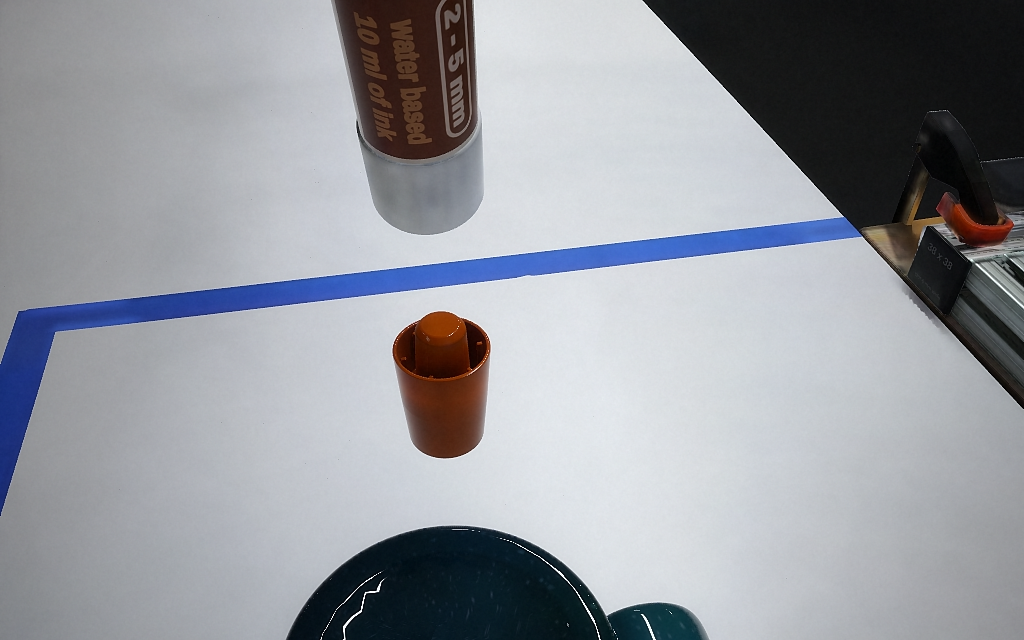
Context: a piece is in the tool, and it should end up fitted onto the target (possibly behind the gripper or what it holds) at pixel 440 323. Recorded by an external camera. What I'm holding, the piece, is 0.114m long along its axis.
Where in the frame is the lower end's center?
(428, 190)
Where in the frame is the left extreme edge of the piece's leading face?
(371, 194)
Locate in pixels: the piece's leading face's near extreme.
(431, 235)
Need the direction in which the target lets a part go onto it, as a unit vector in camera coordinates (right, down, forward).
[-0.01, 0.76, 0.65]
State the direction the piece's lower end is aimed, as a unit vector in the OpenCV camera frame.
[0.00, 0.51, 0.86]
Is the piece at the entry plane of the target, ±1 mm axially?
No
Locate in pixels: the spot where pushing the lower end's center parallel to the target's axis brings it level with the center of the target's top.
(436, 317)
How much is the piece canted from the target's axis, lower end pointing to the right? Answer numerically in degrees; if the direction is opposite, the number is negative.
3
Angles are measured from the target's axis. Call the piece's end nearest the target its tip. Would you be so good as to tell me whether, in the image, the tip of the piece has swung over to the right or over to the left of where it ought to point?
It has swung 3° over to the right.
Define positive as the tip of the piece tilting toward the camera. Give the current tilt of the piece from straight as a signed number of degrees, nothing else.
-19
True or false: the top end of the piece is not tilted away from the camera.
True
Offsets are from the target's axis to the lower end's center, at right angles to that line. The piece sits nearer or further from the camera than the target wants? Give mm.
Further, 1.7 mm.
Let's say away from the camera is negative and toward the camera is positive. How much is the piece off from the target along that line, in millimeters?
-1.7 mm
